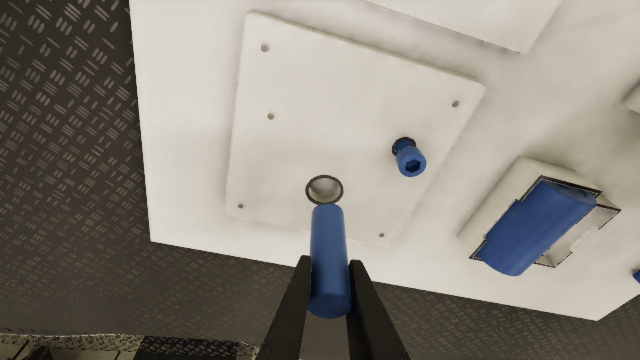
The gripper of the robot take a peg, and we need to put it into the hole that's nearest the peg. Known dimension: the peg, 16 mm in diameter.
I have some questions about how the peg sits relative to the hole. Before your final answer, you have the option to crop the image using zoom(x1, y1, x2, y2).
zoom(230, 100, 450, 320)
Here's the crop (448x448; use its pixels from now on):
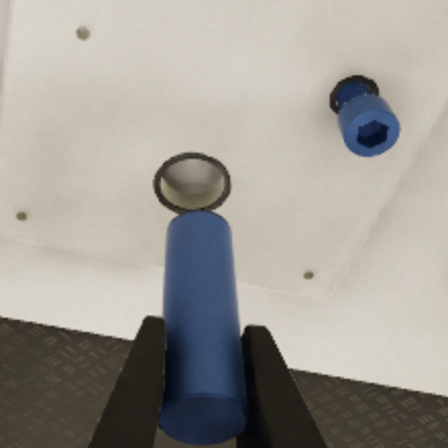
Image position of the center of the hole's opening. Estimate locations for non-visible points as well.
(192, 185)
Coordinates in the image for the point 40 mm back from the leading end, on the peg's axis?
(201, 378)
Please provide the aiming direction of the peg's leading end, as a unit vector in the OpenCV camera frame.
[0.01, -0.57, 0.82]
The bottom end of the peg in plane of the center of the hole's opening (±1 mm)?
no
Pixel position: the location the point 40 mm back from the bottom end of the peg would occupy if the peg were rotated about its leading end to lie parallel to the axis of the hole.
(203, 378)
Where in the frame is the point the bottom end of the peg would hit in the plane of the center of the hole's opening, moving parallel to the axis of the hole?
(197, 174)
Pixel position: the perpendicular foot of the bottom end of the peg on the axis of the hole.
(193, 245)
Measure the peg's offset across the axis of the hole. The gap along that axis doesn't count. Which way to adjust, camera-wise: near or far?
Far.
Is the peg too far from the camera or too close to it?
Too close to the camera, by 3.7 mm.
